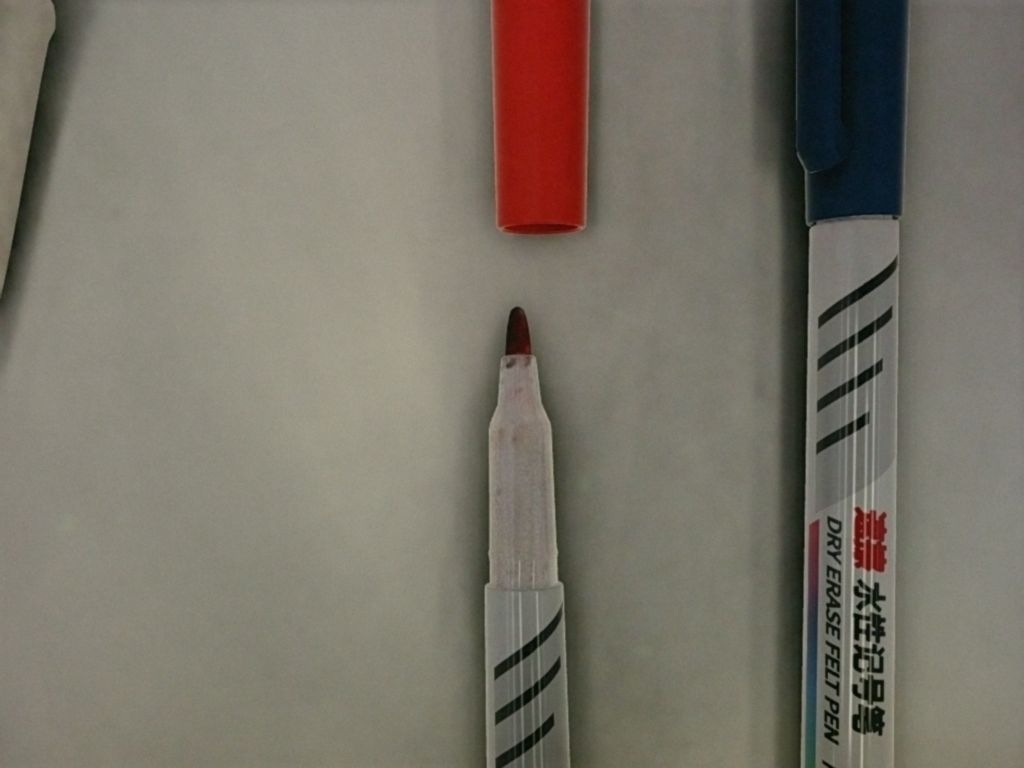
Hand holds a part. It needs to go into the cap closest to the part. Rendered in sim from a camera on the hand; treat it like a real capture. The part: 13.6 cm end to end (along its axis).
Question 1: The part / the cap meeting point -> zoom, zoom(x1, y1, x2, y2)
zoom(330, 130, 750, 550)
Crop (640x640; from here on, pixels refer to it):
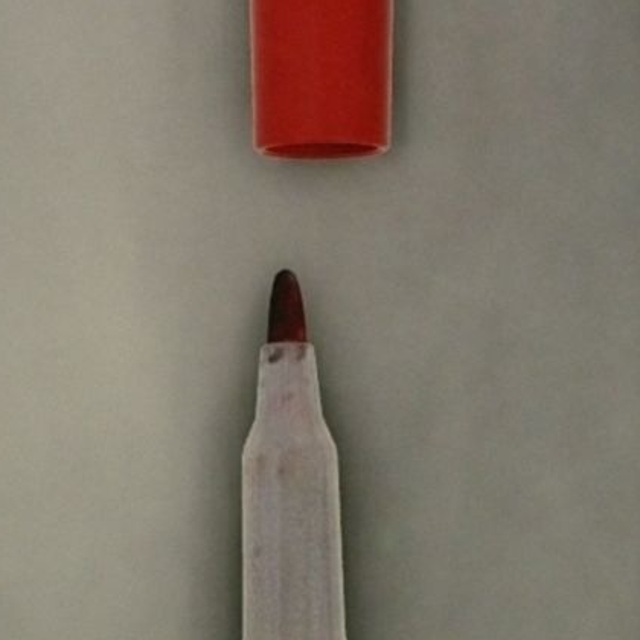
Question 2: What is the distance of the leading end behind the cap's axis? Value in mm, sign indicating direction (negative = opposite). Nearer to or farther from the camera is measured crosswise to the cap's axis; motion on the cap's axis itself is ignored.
+7.9
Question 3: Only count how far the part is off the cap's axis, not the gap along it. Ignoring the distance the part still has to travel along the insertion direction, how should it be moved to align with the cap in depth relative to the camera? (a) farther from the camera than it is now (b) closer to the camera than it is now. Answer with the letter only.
b
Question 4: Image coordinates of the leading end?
[285, 269]
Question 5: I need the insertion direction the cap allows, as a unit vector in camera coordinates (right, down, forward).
[-0.01, -1.00, -0.08]
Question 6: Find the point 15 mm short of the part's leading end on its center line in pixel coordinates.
[289, 439]
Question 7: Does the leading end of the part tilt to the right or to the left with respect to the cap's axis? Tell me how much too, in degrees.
1.2° left
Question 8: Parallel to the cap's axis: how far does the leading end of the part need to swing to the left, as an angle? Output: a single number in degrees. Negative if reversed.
-1.2
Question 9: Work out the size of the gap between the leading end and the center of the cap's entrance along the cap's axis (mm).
9.3
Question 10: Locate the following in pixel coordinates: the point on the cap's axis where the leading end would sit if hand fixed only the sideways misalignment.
[322, 267]
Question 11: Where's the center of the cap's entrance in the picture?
[321, 151]
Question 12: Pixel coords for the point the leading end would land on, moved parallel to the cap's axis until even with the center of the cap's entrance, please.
[284, 163]
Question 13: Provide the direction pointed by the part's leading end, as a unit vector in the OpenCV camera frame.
[-0.02, -0.99, 0.13]
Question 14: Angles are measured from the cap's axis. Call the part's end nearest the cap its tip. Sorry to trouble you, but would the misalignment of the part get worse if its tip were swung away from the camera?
Yes
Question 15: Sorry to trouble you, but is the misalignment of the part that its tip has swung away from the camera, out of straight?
Yes
